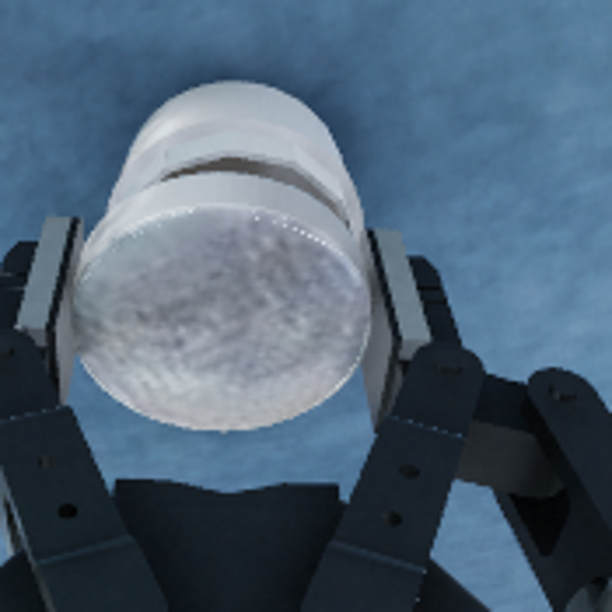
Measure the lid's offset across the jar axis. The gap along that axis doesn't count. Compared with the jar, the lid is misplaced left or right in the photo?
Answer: Left
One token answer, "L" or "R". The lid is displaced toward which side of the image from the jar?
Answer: L
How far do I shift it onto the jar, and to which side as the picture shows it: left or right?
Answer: 2.7 mm to the right
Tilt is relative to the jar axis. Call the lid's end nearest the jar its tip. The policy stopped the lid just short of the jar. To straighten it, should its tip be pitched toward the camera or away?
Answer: Its tip should be pitched away from the camera.
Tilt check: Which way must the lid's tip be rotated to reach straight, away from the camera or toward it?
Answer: The tip must be rotated 4° away from the camera.
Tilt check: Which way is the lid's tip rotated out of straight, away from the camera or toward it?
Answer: The tip is rotated 4° toward the camera.
